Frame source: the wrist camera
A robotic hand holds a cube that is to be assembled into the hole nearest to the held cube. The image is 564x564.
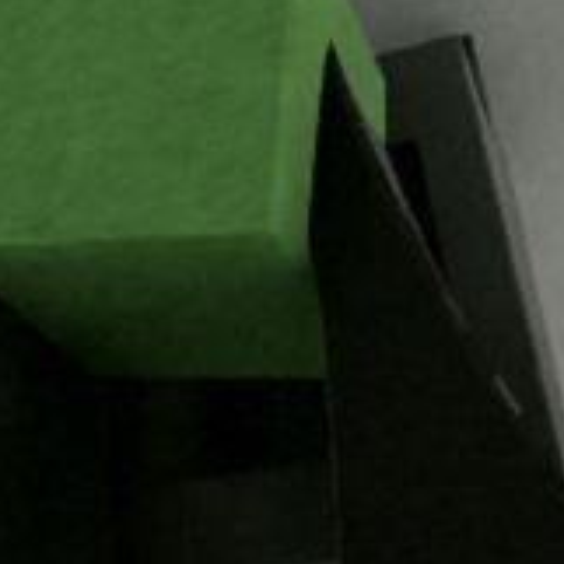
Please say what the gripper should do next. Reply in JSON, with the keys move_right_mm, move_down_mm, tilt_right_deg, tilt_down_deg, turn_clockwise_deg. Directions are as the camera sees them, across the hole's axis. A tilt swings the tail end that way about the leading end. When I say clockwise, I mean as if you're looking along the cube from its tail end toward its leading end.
{"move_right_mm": 3.2, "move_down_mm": 5.1, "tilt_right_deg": 0, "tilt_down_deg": 1, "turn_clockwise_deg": -10}
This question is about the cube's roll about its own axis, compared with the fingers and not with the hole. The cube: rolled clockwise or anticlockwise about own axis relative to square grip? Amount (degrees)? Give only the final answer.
clockwise, 9.7°
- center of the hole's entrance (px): (289, 304)
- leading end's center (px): (229, 226)
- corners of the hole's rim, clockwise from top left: (138, 200), (416, 137), (478, 434), (151, 485)
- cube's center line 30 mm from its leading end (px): (121, 87)
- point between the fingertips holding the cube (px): (173, 81)
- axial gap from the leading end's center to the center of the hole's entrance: 11.1 mm
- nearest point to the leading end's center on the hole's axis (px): (260, 267)
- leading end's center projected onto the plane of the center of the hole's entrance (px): (259, 265)
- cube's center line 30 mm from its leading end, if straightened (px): (122, 92)
